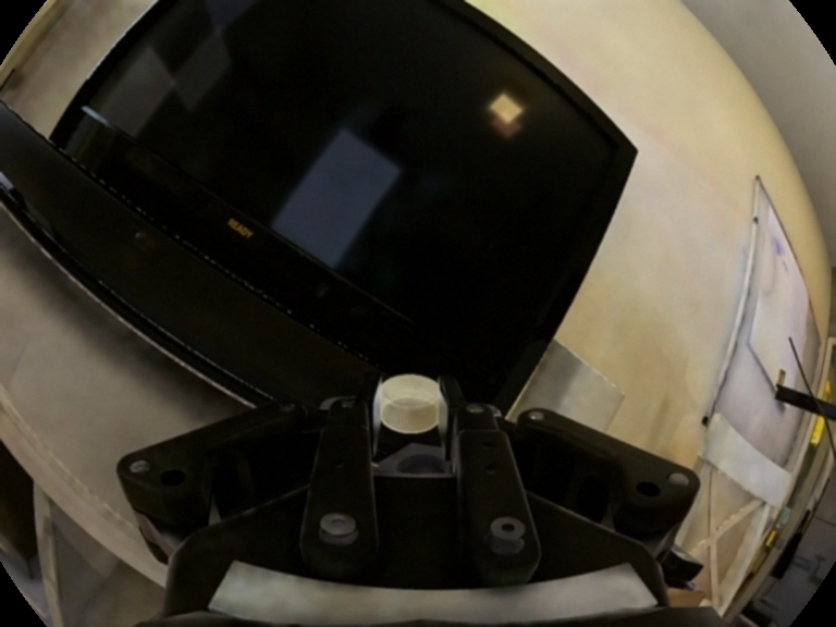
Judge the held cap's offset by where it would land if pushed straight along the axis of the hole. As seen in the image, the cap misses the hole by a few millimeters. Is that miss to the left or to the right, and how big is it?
To the left, 3.4 mm

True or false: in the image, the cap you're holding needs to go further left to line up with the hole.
False

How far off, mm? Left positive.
3.4 mm

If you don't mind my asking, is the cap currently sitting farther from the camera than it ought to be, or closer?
closer

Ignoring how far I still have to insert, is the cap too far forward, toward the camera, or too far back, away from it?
It's too far forward.

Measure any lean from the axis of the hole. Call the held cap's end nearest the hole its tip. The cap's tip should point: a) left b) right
b

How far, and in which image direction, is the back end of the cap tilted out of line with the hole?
5° to the right
